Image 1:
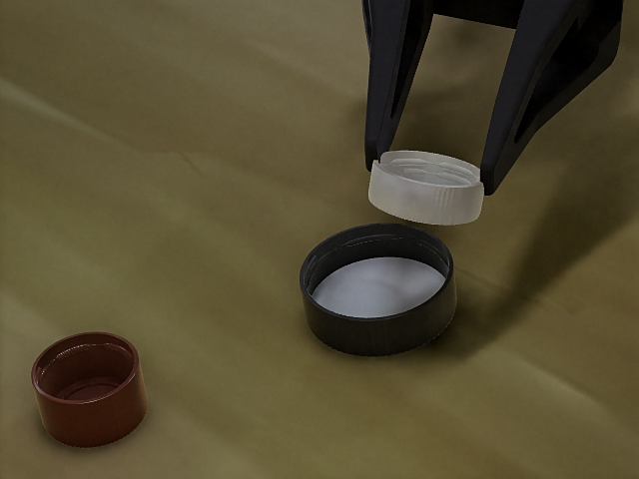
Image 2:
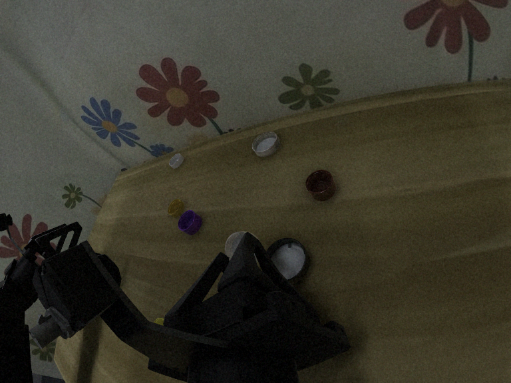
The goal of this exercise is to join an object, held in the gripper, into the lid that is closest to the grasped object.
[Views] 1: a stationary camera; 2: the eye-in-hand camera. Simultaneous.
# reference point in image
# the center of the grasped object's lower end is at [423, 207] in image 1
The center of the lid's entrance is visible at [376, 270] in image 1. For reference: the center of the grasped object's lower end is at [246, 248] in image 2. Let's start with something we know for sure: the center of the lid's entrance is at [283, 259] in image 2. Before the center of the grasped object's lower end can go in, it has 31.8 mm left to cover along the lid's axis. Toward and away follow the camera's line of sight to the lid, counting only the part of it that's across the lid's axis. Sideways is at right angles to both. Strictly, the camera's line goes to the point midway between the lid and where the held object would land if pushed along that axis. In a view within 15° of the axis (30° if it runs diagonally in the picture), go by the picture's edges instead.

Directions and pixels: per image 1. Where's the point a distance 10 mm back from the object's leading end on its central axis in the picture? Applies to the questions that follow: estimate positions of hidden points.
[429, 171]
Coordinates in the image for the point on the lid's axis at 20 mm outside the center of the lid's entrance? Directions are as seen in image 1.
[368, 213]
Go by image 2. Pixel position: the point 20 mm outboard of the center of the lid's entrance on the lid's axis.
[274, 252]
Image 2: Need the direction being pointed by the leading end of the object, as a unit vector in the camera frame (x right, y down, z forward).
[0.46, 0.14, 0.88]
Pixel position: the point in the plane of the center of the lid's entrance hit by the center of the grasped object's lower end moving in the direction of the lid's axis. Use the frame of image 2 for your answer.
[263, 260]
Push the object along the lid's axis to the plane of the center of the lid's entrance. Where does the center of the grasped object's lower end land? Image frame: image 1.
[434, 298]
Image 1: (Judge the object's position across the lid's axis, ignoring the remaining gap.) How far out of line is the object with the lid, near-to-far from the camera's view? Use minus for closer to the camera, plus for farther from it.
-15 mm
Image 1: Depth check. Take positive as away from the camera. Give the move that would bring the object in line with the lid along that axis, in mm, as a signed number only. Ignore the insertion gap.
+15
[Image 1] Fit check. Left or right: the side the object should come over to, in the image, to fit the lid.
Left
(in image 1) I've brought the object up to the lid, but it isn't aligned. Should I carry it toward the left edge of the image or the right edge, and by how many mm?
The left edge, 15 mm
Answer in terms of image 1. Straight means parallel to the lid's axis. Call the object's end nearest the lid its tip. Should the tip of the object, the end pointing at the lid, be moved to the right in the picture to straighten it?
Yes
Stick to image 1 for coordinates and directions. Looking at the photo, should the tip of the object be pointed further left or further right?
It should be pointed further right.
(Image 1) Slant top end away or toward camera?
toward
